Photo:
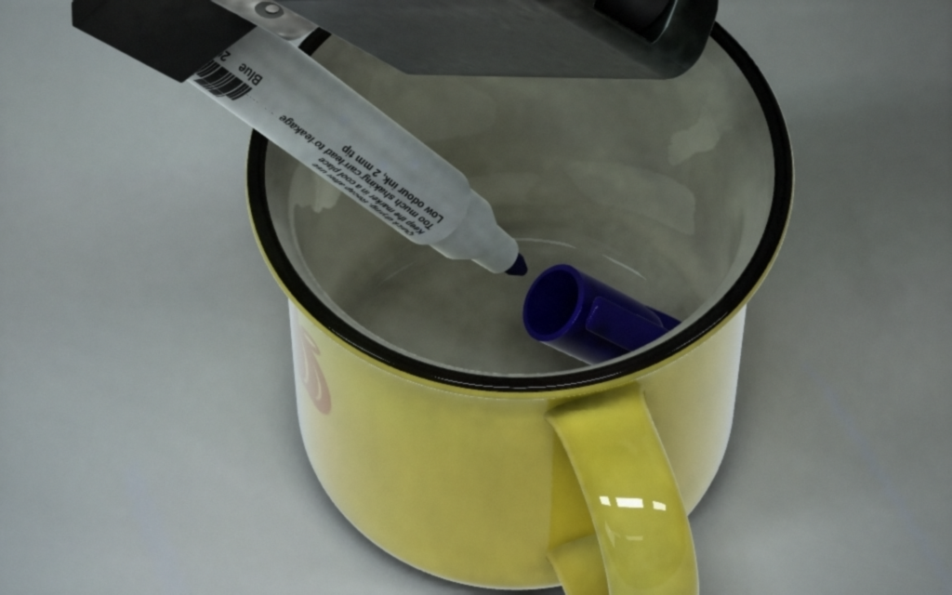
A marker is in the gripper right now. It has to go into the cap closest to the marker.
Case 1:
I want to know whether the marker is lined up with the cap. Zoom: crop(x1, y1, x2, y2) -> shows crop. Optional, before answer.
crop(370, 170, 650, 450)
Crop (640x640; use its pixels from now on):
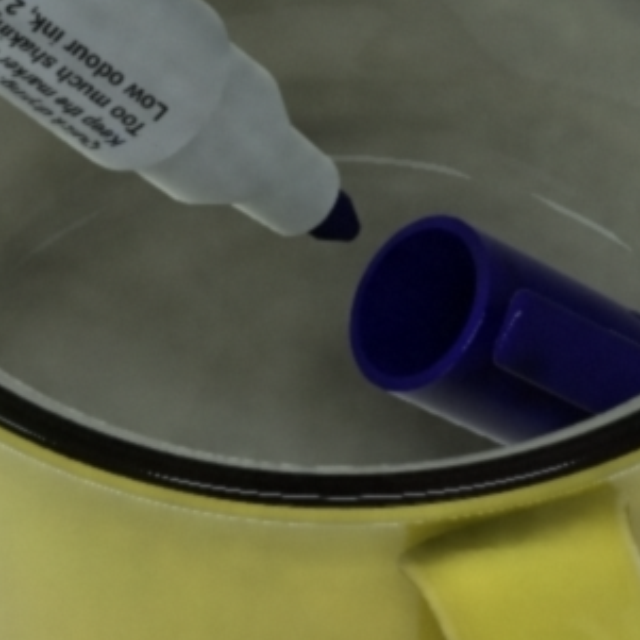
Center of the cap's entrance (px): [416, 302]
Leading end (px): [353, 233]
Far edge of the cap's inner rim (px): [369, 278]
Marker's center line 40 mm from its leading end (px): [62, 17]
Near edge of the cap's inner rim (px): [465, 326]
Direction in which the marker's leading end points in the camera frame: [0.57, 0.40, 0.72]
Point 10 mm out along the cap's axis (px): [336, 263]
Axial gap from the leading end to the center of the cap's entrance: 15.6 mm
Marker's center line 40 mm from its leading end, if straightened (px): [2, 59]
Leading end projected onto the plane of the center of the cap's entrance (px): [479, 295]
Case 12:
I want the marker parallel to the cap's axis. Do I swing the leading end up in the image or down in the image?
Up
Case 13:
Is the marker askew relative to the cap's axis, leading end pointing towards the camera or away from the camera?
Away
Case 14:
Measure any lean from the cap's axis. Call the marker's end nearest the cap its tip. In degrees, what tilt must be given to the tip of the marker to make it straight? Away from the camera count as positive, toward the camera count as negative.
-5°
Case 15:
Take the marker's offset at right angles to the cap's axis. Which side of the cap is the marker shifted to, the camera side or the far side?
The camera side, 6.4 mm.
